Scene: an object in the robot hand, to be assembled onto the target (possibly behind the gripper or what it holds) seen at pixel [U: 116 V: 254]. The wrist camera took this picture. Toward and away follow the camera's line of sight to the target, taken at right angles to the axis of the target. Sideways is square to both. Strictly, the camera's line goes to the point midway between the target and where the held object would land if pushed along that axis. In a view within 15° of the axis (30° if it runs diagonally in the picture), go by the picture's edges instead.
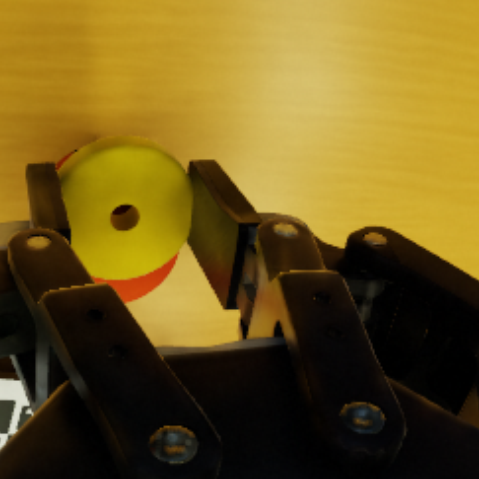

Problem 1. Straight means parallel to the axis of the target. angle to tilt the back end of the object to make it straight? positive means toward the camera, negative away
-3°
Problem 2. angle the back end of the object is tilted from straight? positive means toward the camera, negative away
+3°
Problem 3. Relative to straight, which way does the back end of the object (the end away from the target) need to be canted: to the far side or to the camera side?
Far side
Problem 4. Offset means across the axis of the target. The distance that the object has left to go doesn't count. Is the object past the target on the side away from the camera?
No
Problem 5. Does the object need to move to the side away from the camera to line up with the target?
Yes
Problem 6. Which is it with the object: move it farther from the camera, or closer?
Move it farther from the camera, 18.1 mm.
